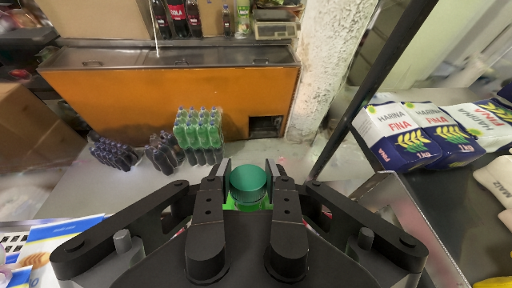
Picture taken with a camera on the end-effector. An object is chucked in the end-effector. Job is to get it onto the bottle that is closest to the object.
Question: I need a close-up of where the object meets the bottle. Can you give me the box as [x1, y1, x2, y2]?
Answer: [200, 140, 300, 240]
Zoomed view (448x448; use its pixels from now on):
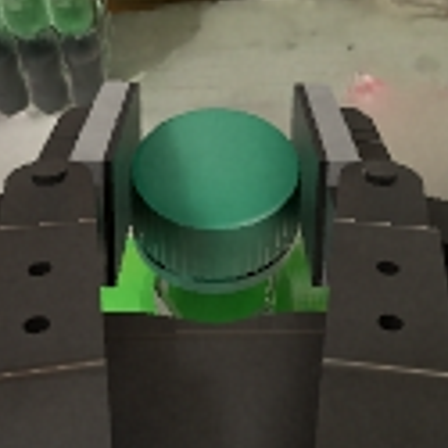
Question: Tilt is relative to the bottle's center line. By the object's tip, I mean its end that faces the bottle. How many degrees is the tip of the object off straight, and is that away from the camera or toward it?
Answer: 16°, toward the camera
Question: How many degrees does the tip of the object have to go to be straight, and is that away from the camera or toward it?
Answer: 16°, away from the camera
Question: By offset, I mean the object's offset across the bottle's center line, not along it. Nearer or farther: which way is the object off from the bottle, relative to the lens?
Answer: Farther
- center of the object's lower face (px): (215, 222)
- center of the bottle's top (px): (217, 271)
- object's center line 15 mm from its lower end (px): (216, 166)
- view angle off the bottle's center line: 22 degrees
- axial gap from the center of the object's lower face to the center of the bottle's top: 14 mm
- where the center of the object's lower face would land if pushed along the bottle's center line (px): (215, 253)
